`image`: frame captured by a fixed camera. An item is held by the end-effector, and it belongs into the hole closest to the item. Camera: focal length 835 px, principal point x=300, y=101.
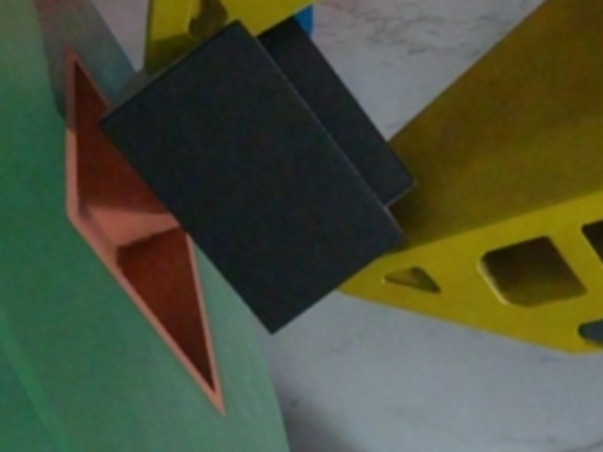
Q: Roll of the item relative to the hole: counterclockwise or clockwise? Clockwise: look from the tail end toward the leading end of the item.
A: Clockwise
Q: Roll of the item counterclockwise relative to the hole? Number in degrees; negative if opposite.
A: -23
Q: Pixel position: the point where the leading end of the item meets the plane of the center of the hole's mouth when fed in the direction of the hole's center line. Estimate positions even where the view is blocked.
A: x=140, y=217
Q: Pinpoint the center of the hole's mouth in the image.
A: x=142, y=220
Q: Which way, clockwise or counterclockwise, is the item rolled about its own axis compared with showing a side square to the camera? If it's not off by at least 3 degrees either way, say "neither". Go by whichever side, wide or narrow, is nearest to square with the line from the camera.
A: Counterclockwise
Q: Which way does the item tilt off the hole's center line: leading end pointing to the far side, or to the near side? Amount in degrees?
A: 2 degrees to the far side
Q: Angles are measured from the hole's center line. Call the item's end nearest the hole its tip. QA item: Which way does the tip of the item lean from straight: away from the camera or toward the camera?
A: The tip leans 2° away from the camera.
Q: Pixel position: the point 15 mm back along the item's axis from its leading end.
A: x=285, y=123
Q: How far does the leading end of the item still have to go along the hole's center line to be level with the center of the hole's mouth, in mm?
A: 7.4 mm
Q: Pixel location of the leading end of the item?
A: x=192, y=193
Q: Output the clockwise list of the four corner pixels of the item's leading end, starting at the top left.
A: x=128, y=77, x=260, y=241, x=272, y=337, x=95, y=124
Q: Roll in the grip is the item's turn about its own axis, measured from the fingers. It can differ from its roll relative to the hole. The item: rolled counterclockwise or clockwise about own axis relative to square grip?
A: Clockwise
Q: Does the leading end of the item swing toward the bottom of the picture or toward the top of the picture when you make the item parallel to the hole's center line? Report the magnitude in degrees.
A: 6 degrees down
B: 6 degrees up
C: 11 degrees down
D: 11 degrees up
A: D
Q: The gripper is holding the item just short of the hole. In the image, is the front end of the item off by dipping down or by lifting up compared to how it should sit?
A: down
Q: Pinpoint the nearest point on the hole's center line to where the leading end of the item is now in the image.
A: x=193, y=195
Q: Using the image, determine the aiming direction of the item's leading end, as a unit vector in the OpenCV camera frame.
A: [-0.80, 0.60, 0.04]
